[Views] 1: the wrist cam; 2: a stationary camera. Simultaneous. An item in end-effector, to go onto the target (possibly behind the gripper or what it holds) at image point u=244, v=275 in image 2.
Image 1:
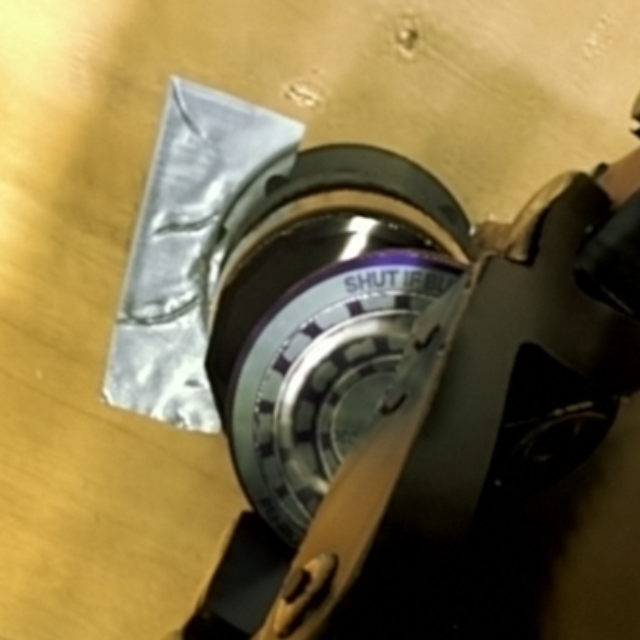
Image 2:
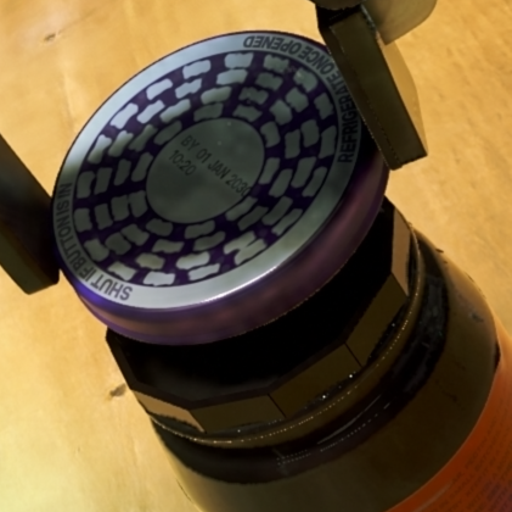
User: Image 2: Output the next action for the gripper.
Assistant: Tilt the item's rear end 8° farther from the camera, pivoting on its leading end. Shift the item 5.4 mm left and 11.7 mm closer to the camera. Then guide it straight on.
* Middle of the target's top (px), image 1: [350, 371]
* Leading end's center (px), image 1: [398, 425]
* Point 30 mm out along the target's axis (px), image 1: [350, 413]
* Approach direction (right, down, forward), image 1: [-0.04, -0.35, 0.94]
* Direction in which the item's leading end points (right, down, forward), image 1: [0.09, -0.30, 0.95]
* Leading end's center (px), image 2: [220, 192]
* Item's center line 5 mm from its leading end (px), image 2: [209, 177]
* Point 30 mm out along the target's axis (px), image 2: [167, 169]
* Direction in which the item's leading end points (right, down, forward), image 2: [0.49, 0.55, 0.68]
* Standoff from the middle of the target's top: 10.0 mm
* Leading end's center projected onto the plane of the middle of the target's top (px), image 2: [244, 226]
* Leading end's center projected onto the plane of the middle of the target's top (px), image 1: [395, 410]
